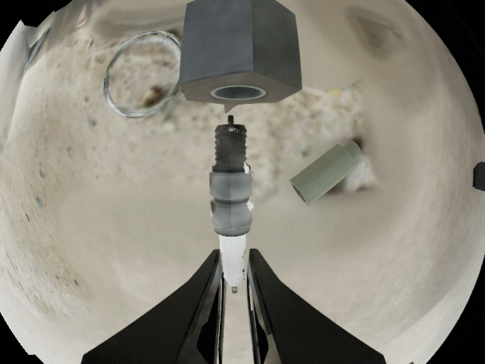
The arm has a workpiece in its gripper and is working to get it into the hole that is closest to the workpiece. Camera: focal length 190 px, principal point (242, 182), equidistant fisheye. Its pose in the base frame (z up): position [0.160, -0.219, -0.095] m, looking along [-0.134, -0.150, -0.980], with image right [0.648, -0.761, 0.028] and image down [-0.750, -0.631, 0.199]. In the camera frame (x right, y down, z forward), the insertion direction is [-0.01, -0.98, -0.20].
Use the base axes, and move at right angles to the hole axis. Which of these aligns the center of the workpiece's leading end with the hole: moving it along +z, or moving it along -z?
-z
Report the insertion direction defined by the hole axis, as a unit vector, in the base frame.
[0.76, 0.65, 0.00]
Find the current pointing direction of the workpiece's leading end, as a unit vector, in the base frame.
[0.76, 0.65, 0.00]
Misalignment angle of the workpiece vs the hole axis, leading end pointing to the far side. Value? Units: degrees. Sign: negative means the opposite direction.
0
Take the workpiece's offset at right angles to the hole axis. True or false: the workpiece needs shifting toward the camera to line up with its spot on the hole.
False
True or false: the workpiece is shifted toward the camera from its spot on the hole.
True
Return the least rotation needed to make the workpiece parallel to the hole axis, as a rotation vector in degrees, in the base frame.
[0, 0, 0]
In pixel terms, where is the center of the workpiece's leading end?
(230, 114)
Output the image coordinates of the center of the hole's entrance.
(238, 93)
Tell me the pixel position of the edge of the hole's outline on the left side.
(214, 93)
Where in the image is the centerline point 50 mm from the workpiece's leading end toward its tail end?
(232, 230)
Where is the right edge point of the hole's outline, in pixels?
(261, 93)
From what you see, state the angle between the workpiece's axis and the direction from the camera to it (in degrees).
81°
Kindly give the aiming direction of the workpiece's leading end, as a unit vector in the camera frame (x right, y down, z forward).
[0.00, -0.98, -0.20]
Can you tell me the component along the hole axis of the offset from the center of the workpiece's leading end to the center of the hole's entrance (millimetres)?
12.1 mm
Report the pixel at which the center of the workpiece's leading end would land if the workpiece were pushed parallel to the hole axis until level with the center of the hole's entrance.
(230, 86)
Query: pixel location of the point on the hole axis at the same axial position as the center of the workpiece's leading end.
(238, 118)
